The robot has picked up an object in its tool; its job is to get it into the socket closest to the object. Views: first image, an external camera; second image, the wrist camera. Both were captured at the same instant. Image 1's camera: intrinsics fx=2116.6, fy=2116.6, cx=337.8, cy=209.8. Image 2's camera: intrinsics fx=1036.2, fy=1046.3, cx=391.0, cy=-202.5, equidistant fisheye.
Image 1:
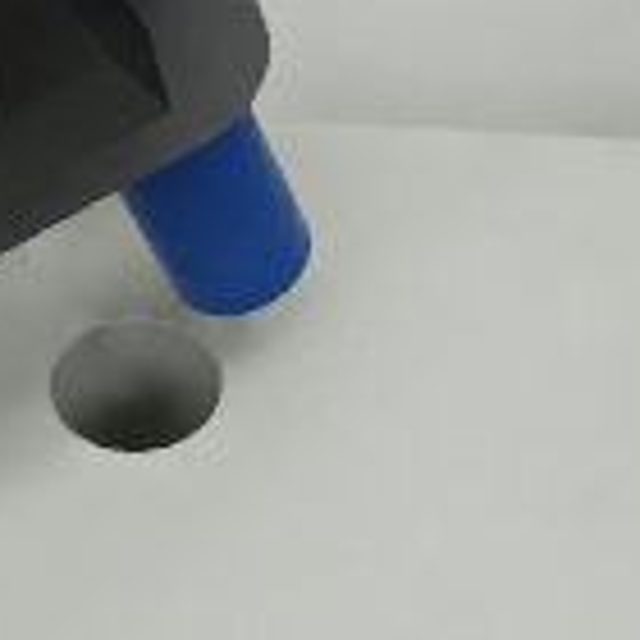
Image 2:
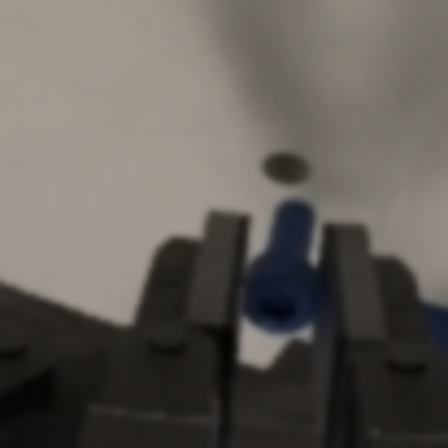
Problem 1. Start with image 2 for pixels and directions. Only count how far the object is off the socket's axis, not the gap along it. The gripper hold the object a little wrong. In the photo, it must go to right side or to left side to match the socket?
Left side

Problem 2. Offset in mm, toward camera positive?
-6 mm

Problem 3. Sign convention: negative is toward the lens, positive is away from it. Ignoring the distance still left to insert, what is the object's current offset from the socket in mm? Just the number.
6

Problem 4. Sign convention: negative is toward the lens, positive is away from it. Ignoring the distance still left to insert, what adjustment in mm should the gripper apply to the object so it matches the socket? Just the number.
-6

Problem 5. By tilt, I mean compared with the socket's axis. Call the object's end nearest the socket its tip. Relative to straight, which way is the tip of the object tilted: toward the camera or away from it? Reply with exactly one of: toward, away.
away
